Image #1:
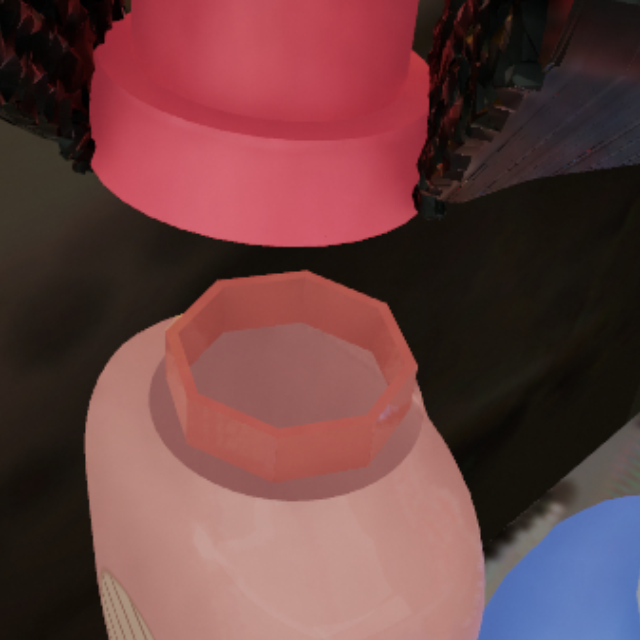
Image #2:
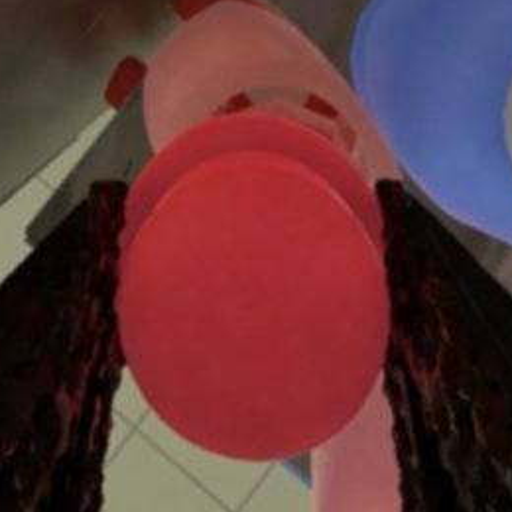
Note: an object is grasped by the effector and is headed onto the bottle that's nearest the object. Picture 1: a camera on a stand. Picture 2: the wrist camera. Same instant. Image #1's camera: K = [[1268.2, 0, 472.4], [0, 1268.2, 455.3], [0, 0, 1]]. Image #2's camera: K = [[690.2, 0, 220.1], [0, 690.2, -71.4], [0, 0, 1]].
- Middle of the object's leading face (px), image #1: (264, 158)
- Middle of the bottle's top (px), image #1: (292, 348)
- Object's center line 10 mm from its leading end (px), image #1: (271, 69)
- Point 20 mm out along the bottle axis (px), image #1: (303, 214)
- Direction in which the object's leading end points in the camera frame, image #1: [-0.17, 0.77, 0.62]
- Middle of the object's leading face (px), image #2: (251, 246)
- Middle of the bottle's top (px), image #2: (277, 191)
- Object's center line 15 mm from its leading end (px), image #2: (252, 277)
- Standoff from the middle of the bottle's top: 26.5 mm
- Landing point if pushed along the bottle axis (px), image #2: (252, 190)
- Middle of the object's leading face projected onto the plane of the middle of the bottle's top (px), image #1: (255, 342)

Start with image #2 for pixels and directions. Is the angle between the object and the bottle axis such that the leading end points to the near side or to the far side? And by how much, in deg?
7.3° to the far side

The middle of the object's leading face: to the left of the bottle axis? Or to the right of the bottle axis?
Left

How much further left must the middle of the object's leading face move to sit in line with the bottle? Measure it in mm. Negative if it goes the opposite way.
-4.6

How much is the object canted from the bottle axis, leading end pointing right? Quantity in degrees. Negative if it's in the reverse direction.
-1.0
